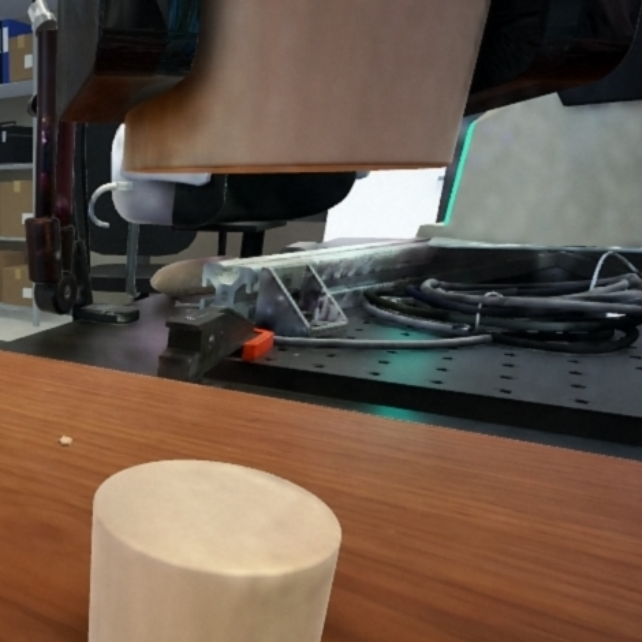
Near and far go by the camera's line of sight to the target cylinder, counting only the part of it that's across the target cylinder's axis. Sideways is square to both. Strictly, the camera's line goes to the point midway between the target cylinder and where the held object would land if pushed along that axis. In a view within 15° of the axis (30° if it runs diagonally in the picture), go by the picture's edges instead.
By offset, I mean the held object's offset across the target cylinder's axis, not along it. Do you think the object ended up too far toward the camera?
Yes

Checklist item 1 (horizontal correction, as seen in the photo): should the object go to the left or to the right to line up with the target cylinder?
Left
